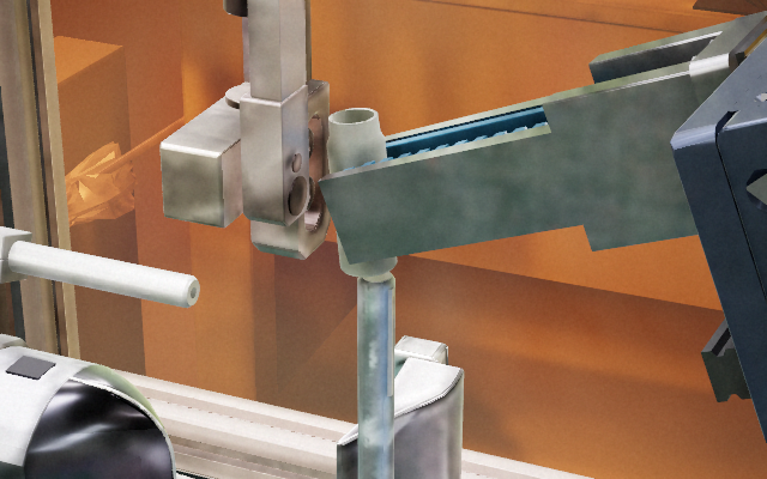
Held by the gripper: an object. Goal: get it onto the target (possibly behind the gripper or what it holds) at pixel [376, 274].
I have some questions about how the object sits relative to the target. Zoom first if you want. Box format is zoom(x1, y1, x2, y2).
zoom(270, 90, 490, 310)
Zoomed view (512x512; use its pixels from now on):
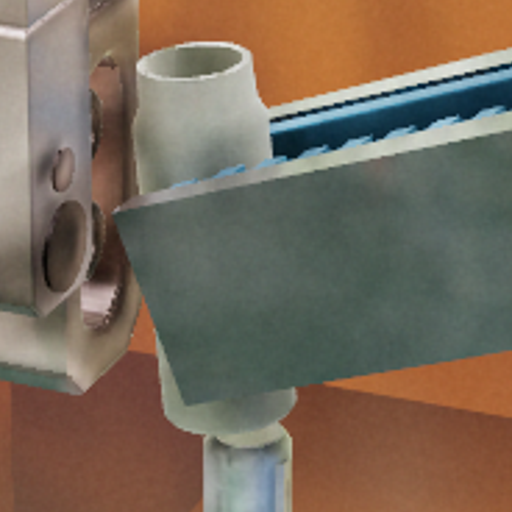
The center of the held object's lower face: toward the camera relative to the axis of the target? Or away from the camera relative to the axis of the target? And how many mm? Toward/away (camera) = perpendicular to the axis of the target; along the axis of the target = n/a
2.5 mm toward
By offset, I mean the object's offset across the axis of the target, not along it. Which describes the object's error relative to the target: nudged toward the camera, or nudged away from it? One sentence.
It's nudged toward the camera.
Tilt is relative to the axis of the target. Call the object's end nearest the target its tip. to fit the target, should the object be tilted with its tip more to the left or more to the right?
left
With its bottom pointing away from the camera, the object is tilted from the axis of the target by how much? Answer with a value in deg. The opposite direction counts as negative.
-3
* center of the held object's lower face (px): (230, 409)
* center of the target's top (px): (247, 429)
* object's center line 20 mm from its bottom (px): (206, 184)
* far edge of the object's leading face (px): (231, 383)
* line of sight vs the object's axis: 66°
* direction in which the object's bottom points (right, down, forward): [0.09, 0.92, 0.39]
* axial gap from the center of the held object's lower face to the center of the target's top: 3.1 mm
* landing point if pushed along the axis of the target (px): (230, 442)
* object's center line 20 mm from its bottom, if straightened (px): (230, 188)
